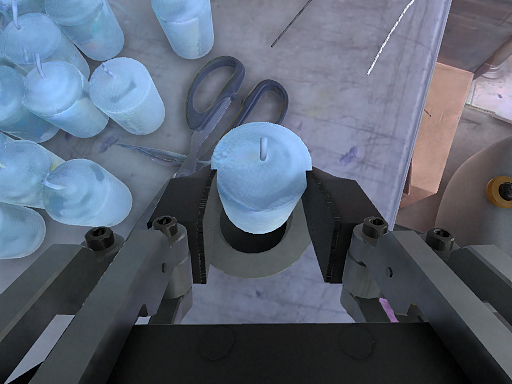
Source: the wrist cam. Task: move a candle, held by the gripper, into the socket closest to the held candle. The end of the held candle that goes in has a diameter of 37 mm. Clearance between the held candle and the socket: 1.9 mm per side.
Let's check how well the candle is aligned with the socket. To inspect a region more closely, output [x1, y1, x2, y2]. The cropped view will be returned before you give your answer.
[160, 90, 340, 270]
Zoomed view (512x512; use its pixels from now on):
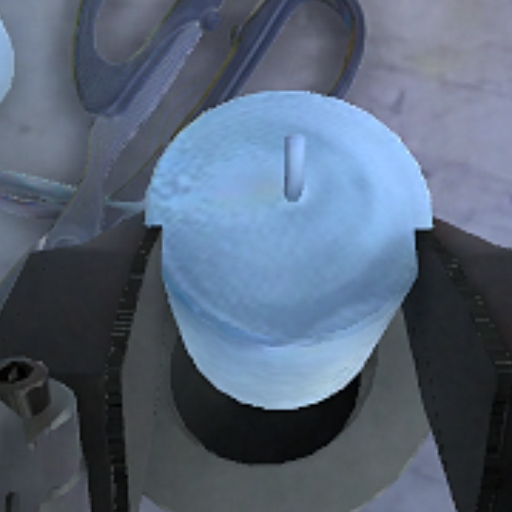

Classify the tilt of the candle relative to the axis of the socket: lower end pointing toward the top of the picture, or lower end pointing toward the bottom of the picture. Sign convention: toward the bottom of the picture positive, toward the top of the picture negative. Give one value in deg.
10.9

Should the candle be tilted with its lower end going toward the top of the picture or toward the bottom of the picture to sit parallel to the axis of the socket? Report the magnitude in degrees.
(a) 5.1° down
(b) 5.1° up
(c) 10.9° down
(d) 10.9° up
d

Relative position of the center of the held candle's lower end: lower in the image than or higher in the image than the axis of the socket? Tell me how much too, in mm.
4 mm higher

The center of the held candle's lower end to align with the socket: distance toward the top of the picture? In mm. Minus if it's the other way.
-4

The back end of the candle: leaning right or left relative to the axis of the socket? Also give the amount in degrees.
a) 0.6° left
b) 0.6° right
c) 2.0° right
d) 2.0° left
c
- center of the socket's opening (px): (262, 347)
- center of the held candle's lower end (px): (278, 318)
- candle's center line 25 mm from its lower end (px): (284, 257)
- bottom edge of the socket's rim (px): (262, 466)
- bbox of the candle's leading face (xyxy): [183, 234, 373, 411]
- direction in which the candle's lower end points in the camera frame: [-0.03, 0.39, 0.92]

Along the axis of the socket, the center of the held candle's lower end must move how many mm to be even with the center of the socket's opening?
Unclear from nearly end-on: roughly 0 to 16 mm. A look from the side would help.
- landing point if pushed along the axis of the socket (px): (278, 323)
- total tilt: 11.1°
